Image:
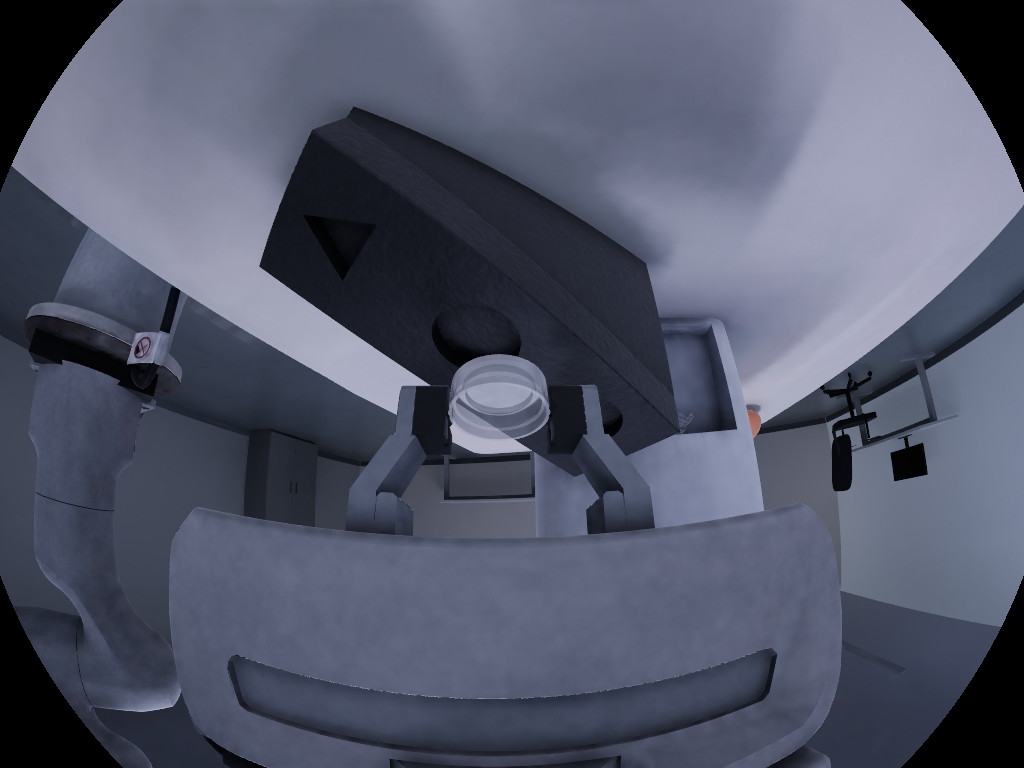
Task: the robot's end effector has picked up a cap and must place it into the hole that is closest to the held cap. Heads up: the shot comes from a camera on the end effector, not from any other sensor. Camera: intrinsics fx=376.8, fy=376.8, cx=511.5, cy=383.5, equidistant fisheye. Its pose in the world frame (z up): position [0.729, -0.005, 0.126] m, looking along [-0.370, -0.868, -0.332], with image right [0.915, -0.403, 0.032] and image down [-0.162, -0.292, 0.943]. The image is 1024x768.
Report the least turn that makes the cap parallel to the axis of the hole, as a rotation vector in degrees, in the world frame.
[-7, -7, 3]

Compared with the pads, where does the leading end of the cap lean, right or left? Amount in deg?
0 degrees

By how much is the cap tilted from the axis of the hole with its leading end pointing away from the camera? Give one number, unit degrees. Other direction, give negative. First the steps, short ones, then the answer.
Leading end at (499, 385)
10 mm back along its center line: (499, 410)
If it were straight, that would be at (493, 408)
The difference has a component of 0.5 px away from the camera
At about 1.97 px/mm, that's 0.5 / 1.97 = 0.3 mm
Its rear end leans asin(0.3 / 10) = 2° that way, so its leading end points toward the camera
=> -2

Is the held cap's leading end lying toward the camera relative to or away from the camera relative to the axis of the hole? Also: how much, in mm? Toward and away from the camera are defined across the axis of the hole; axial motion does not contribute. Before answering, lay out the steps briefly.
Leading end at (499, 385), hole at (475, 340)
Gap along the axis ≈ 15.7 mm
Pushed straight in, it lands at (506, 354)
Its miss has a component of 4.8 px away from the camera
Scale that way ≈ 2.05 px/mm
Offset = 4.8 / 2.05 = 2.3 mm
=> 2.3 mm away

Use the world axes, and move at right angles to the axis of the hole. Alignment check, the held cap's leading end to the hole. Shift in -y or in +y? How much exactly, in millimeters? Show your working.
Move right ≈ -12.1 mm, along [0.80, -0.53, 0.26]
Move away from the camera ≈ -2.3 mm, along [-0.59, -0.72, 0.35]
y: -12.1 × -0.53 + -2.3 × -0.72 = 8.1 mm
=> 8.1 mm +y

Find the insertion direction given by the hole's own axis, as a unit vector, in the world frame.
[0.00, -0.44, -0.90]

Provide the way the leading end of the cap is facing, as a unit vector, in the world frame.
[-0.13, -0.31, -0.94]

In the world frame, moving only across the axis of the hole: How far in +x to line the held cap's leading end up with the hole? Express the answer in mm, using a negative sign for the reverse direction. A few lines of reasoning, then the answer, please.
Move right ≈ -12.1 mm, along [0.80, -0.53, 0.26]
Move away from the camera ≈ -2.3 mm, along [-0.59, -0.72, 0.35]
x: -12.1 × 0.8 + -2.3 × -0.59 = -8.3 mm
=> -8.3

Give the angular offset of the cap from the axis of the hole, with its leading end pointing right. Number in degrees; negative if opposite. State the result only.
-10

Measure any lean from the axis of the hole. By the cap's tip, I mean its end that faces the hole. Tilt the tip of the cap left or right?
Right
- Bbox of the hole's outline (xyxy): [431, 302, 520, 372]
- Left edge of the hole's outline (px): (431, 328)
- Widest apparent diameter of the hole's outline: 91 px
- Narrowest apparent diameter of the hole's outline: 67 px
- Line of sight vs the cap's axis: 51 degrees
